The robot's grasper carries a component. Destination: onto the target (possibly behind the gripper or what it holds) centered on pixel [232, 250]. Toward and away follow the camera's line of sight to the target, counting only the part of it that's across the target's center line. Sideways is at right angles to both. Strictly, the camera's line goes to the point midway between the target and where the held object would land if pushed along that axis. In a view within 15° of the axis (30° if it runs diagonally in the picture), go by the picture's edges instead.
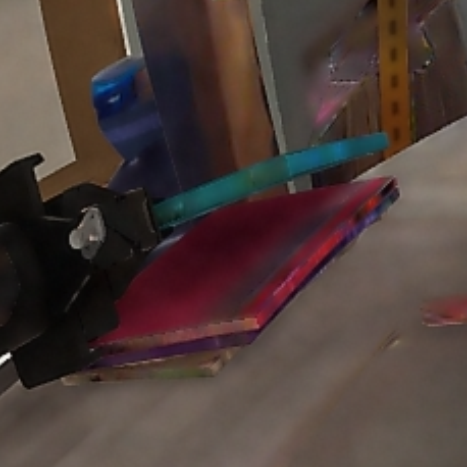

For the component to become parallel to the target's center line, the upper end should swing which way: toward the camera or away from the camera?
Toward

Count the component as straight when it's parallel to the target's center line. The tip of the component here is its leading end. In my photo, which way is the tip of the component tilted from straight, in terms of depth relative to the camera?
Toward the camera

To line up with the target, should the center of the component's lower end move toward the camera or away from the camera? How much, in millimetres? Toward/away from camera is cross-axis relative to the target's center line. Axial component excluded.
Hard to tell from this view: probably between 7.0 mm toward and 12.0 mm away. I'd look again from closer, or from another side.
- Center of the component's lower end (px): (226, 203)
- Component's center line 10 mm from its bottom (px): (222, 188)
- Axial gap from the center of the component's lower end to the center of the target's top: 33.0 mm
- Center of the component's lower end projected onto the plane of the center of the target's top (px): (239, 251)
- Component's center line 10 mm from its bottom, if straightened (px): (222, 189)
